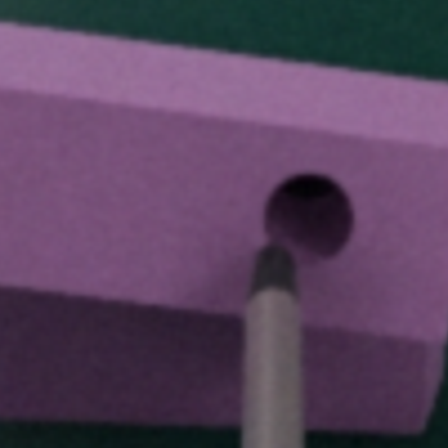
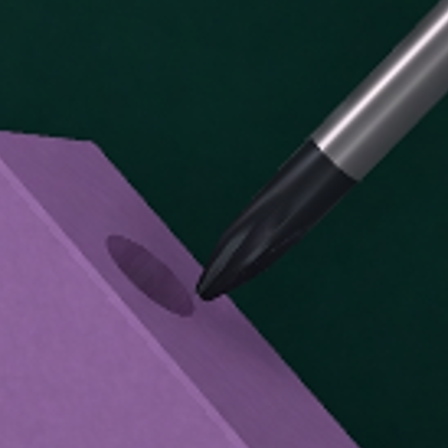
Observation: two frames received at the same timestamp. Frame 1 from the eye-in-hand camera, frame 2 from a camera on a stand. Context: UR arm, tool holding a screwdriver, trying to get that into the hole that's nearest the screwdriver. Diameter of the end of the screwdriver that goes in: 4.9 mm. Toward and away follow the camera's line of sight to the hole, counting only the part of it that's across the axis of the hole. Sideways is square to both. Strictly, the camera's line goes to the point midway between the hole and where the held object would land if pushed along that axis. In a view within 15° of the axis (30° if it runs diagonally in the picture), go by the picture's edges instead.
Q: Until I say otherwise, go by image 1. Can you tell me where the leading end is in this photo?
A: (273, 249)
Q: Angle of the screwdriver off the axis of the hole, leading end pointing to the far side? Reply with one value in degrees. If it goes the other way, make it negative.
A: -7.4
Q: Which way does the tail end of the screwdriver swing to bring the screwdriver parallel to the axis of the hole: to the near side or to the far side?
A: near side
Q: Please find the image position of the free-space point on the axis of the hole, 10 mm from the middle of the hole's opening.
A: (309, 249)
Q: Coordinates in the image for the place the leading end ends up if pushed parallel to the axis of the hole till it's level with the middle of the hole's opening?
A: (273, 246)
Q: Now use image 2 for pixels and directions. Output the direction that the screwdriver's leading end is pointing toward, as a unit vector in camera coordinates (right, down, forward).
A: [-0.67, 0.70, 0.24]
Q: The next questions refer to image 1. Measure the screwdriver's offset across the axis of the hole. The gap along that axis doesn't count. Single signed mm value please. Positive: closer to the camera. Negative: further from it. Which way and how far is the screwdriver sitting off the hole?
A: -2.5
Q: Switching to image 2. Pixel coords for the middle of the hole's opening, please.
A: (150, 275)
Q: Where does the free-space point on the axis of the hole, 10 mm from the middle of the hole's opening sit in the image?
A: (240, 176)
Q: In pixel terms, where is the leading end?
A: (201, 296)
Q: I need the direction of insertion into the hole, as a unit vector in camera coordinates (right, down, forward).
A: [-0.62, 0.70, 0.35]
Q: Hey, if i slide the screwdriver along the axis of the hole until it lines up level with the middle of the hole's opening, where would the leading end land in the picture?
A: (193, 304)
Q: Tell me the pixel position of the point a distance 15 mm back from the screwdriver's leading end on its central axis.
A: (346, 148)
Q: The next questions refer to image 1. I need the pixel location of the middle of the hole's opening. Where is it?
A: (308, 219)
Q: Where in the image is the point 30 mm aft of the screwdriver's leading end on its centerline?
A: (269, 397)
